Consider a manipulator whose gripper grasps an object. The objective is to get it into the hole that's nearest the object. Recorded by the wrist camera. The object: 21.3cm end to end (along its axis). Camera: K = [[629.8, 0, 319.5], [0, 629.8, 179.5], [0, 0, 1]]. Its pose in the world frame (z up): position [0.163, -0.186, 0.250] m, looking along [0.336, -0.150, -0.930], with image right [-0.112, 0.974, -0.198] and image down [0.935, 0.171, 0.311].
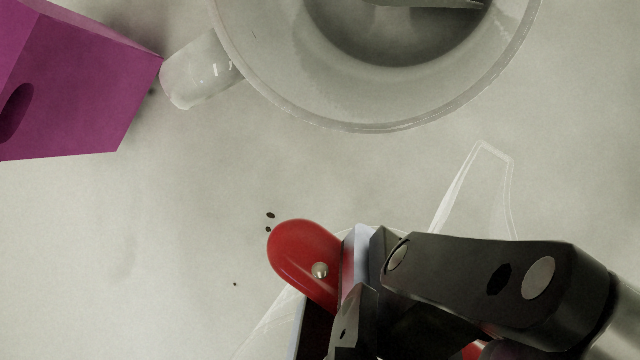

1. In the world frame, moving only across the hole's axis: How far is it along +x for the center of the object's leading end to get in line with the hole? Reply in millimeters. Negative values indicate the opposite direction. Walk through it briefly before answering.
Move down in the image ≈ 7.0 mm, along [0.82, -0.31, 0.48]
Move farther from the camera ≈ -2.8 mm, along [0.45, -0.17, -0.88]
x: 7.0 × 0.82 + -2.8 × 0.45 = 4.5 mm
Answer: 4.5
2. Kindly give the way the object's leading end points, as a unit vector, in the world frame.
[-0.43, -0.90, -0.09]
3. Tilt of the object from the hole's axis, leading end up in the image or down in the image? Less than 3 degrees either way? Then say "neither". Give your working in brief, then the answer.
Leading end at [272, 230]
10 mm back along its center line: [301, 251]
If it were straight, that would be at [303, 248]
The difference has a component of 4.2 px down in the image
At about 3.65 px/mm, that's 4.2 / 3.65 = 1.2 mm
Its tail end leans asin(1.2 / 10) = 7° that way, so its leading end points up in the image
Answer: up
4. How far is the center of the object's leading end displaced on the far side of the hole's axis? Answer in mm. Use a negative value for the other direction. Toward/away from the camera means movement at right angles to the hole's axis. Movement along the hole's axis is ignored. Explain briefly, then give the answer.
Leading end at [272, 230], hole at [13, 113]
Gap along the axis ≈ 77.1 mm
Pushed straight in, it lands at [31, 94]
Its miss has a component of 4.9 px farther from the camera
Scale that way ≈ 1.77 px/mm
Offset = 4.9 / 1.77 = 2.8 mm
Answer: 2.8
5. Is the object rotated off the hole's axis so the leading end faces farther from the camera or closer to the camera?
farther
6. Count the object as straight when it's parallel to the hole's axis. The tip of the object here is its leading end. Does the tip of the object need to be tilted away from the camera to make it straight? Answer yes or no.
no
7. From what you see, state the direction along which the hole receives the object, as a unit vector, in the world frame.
[-0.35, -0.94, 0.00]
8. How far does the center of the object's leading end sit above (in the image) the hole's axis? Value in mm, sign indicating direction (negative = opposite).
7.0
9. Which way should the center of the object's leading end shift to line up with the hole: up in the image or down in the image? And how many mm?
7.0 mm down
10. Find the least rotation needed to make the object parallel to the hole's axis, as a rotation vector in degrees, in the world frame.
[-5, 2, 5]
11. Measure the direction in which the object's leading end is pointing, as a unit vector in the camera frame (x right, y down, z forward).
[-0.81, -0.58, 0.08]
